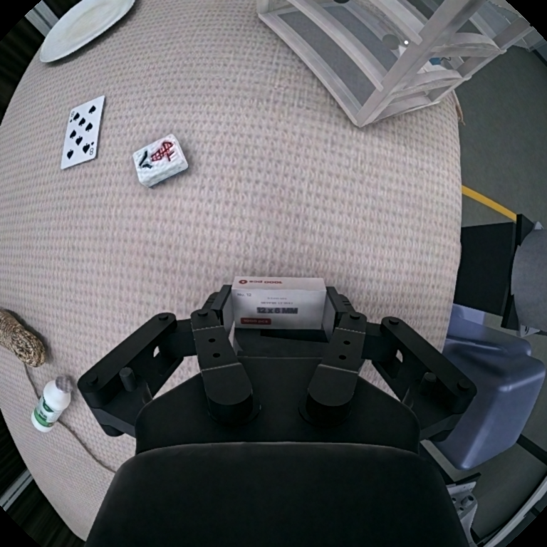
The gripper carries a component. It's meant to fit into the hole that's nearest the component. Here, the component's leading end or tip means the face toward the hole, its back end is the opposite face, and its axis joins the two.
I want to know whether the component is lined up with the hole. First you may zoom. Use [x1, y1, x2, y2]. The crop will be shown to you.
[160, 140, 410, 390]
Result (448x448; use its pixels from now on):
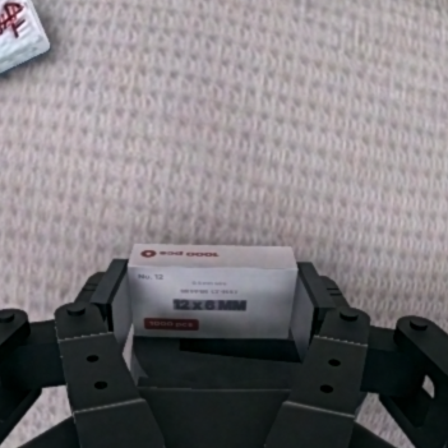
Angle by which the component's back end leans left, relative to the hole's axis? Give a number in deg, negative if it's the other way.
6
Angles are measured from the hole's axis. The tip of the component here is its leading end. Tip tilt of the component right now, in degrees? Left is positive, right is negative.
-6°
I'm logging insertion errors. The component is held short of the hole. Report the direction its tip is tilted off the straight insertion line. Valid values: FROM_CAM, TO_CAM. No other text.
FROM_CAM
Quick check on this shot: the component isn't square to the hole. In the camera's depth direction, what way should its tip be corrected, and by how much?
Toward the camera, 12°
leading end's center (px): [211, 325]
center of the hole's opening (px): [254, 347]
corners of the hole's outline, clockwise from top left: [180, 327], [319, 342], [330, 365], [179, 350]
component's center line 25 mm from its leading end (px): [212, 268]
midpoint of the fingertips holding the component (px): [211, 289]
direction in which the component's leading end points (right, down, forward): [-0.01, 0.88, 0.47]
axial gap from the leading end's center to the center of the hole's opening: 5.7 mm
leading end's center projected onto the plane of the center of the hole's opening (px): [208, 338]
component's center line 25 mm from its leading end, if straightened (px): [222, 263]
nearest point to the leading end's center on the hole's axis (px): [258, 334]
